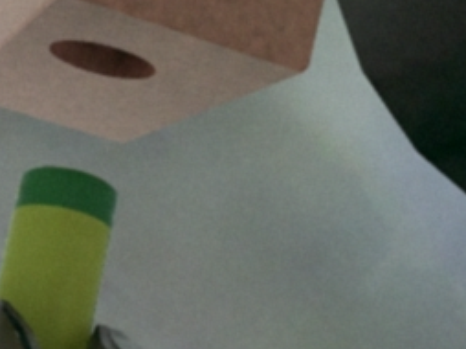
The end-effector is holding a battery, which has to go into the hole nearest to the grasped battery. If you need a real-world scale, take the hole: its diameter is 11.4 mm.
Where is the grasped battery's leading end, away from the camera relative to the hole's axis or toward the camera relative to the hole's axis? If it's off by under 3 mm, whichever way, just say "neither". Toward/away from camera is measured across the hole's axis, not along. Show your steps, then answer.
Leading end at (72,174), hole at (102,60)
Gap along the axis ≈ 12.7 mm
Pushed straight in, it lands at (100,55)
Its miss has a component of 4.7 px toward the camera
Scale that way ≈ 2.65 px/mm
Offset = 4.7 / 2.65 = 1.8 mm
Final answer: neither

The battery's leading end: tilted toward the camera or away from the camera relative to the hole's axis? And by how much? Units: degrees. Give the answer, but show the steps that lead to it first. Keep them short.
If it were straight, the battery would be seen about 80° from end-on
It's seen about 70° from end-on
Its tail end leans 80 - 70 = 10° toward the camera, so its leading end points away from the camera
Final answer: away, 10°
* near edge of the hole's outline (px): (106,45)
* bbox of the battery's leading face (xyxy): [23, 154, 121, 193]
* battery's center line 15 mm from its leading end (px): (42,314)
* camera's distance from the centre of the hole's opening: 12.8 cm
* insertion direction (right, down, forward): [0.23, -0.97, 0.05]
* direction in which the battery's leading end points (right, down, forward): [0.20, -0.95, 0.22]
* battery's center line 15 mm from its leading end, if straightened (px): (38,317)
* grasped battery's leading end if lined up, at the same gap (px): (74,177)
